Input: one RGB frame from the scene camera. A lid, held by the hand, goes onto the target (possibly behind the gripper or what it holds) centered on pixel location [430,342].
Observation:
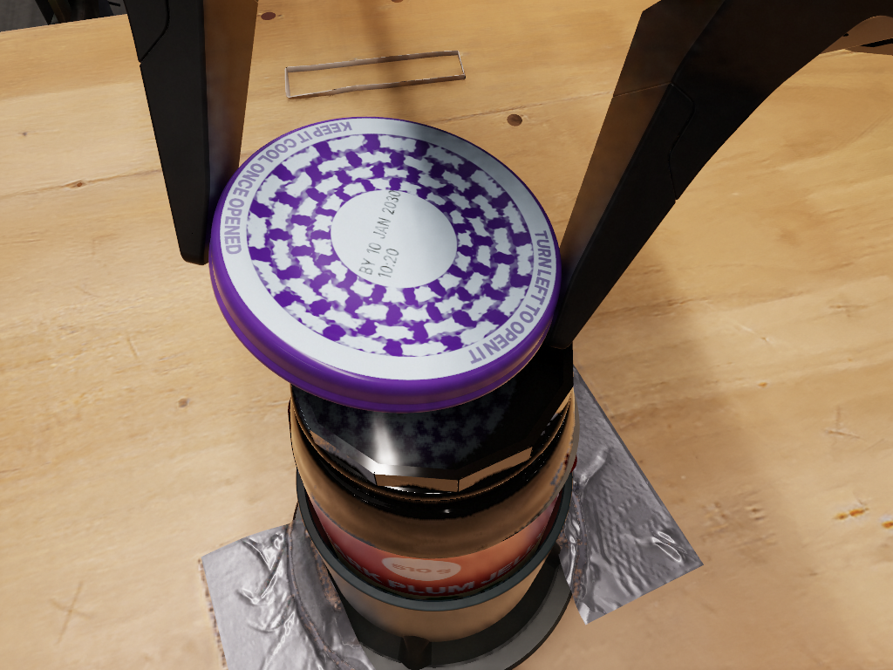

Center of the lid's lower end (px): x=390, y=259
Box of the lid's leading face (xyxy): [209, 139, 554, 414]
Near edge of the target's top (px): x=443, y=481
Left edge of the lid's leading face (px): x=209, y=248
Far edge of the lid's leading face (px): x=383, y=139
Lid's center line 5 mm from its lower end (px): x=393, y=242
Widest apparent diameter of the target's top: 292 px
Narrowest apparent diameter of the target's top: 246 px
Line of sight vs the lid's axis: 40 degrees
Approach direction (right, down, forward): [0.00, 0.53, 0.84]
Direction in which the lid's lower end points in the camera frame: [-0.20, 0.54, 0.82]
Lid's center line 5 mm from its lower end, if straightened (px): x=388, y=242
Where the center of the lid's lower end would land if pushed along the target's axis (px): x=395, y=304
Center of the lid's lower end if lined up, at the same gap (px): x=429, y=298

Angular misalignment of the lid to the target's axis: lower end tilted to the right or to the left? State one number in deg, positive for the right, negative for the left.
-11

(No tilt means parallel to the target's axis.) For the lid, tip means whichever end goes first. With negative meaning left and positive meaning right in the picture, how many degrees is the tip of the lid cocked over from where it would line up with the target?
-11°

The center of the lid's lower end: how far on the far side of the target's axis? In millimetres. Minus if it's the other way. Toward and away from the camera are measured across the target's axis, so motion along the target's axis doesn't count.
10

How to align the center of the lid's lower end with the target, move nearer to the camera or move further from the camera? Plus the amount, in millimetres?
10 mm nearer

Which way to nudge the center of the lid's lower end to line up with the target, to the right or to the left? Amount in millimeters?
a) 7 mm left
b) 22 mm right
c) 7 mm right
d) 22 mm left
c
